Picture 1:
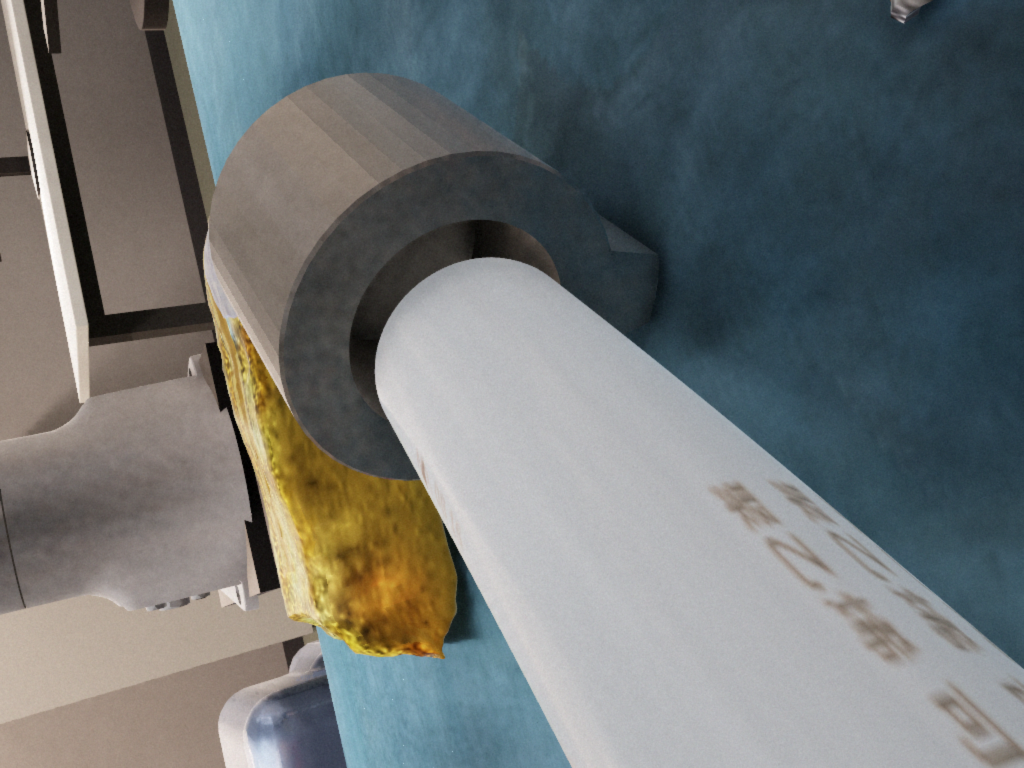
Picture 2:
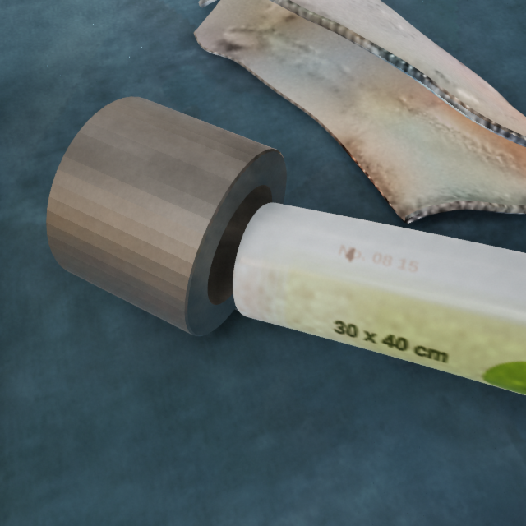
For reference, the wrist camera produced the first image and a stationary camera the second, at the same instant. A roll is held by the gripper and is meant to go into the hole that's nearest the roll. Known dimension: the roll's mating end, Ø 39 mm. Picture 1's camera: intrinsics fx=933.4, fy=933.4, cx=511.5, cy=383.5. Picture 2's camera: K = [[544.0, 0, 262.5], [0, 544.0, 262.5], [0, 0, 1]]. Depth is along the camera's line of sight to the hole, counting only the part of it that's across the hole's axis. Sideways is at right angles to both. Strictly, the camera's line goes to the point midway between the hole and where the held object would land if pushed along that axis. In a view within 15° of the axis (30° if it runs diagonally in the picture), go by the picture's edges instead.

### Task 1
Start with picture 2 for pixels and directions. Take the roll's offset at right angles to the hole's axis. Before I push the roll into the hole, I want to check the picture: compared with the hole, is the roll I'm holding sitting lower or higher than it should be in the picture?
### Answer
lower
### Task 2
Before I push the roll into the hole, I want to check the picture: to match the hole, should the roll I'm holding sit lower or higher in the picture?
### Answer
higher
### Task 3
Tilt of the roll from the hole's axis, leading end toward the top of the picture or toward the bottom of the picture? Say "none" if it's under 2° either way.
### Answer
down
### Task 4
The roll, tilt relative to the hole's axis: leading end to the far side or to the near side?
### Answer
far side
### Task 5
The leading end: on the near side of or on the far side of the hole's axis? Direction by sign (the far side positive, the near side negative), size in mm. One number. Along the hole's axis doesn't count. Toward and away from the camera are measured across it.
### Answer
-0.5
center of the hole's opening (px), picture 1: (460, 331)
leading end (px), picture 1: (477, 357)
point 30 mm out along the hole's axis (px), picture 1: (540, 417)
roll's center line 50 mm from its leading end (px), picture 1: (593, 501)
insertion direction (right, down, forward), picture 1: [-0.46, -0.50, 0.73]
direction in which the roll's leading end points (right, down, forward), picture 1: [-0.34, -0.41, 0.84]
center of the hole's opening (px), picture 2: (241, 245)
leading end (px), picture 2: (256, 258)
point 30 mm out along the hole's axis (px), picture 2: (323, 282)
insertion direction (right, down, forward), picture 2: [-0.88, -0.40, 0.26]
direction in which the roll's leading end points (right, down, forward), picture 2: [-0.92, -0.23, 0.33]
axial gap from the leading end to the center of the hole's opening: 6.4 mm
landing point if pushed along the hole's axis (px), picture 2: (239, 251)
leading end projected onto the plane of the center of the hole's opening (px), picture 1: (462, 340)
